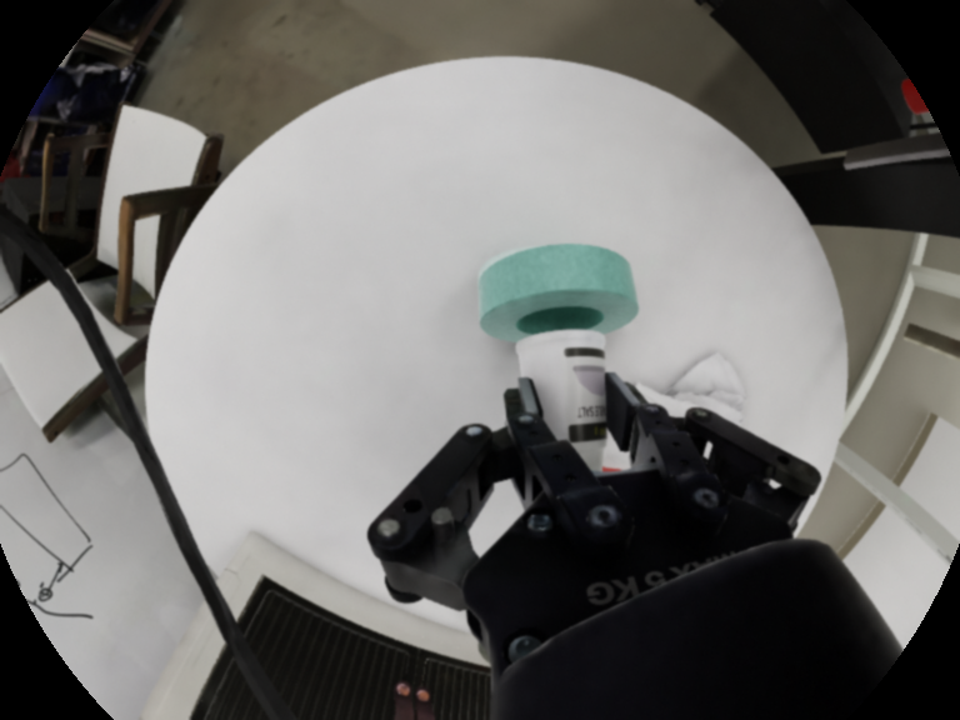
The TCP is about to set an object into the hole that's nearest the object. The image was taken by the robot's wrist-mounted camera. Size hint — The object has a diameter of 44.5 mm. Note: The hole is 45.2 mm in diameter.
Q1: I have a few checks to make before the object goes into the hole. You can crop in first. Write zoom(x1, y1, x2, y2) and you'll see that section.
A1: zoom(470, 260, 700, 490)
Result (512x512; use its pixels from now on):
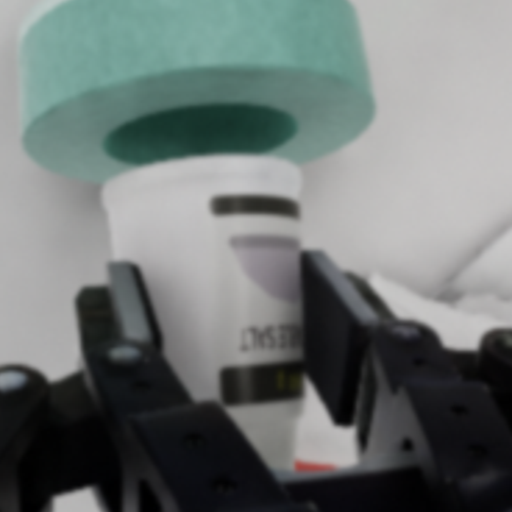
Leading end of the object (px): [201, 178]
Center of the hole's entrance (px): [200, 139]
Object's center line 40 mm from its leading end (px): [213, 361]
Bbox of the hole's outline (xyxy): [102, 103, 298, 167]
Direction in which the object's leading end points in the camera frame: [-0.04, -0.98, 0.18]
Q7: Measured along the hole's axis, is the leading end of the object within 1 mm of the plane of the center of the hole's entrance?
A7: No
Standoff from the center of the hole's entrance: 9.9 mm
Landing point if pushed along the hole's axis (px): [196, 136]
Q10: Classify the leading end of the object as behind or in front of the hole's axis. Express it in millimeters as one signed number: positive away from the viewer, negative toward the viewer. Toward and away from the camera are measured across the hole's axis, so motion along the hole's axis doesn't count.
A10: -2.5
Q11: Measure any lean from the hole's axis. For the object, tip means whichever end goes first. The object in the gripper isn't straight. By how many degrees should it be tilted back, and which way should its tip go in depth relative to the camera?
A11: 2.4°, tip away from the camera
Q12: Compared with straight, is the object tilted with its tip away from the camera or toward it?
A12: It's tilted with its tip toward the camera.
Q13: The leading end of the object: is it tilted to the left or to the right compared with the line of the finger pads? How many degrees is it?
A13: Right, 0.7 deg
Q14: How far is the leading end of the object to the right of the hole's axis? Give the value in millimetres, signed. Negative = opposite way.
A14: -0.8
